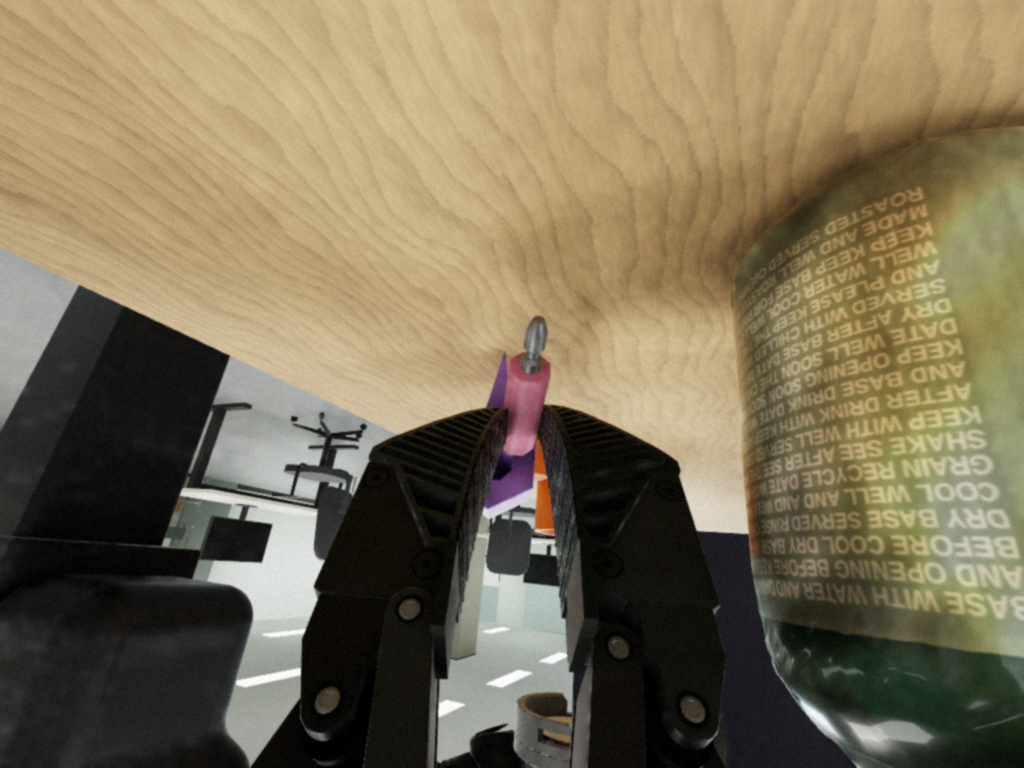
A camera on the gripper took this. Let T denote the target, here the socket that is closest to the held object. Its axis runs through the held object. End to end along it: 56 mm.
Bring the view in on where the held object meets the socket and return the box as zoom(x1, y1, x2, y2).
zoom(440, 320, 610, 490)
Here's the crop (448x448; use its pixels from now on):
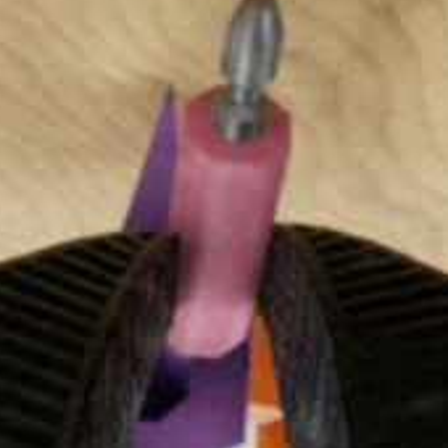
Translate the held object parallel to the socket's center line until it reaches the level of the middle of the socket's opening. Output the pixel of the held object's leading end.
(200, 324)
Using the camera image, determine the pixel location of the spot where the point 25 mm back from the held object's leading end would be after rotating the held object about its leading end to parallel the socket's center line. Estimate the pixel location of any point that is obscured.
(211, 263)
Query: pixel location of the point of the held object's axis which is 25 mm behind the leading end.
(223, 199)
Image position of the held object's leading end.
(201, 319)
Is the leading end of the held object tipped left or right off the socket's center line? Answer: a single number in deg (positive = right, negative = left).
-4
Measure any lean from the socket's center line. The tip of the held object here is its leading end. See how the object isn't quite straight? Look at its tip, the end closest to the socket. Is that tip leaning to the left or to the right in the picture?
Left
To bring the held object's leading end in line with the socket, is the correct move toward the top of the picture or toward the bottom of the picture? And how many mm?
6 mm down
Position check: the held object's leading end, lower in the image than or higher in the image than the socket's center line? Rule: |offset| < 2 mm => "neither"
higher
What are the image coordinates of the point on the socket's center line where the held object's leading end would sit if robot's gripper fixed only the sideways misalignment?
(139, 362)
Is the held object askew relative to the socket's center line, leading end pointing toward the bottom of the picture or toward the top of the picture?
down
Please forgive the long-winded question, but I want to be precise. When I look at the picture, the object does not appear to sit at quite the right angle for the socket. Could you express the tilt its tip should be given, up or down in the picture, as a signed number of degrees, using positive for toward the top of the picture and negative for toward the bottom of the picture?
+20°
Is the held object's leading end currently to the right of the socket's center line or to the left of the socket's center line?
right
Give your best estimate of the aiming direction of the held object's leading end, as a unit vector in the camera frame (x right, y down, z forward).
[-0.10, 0.66, 0.75]
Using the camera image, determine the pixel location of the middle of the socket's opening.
(140, 367)
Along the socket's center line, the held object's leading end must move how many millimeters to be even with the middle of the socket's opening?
Hard to tell from nearly end-on: about 0 to 9 mm. A side view would settle it.
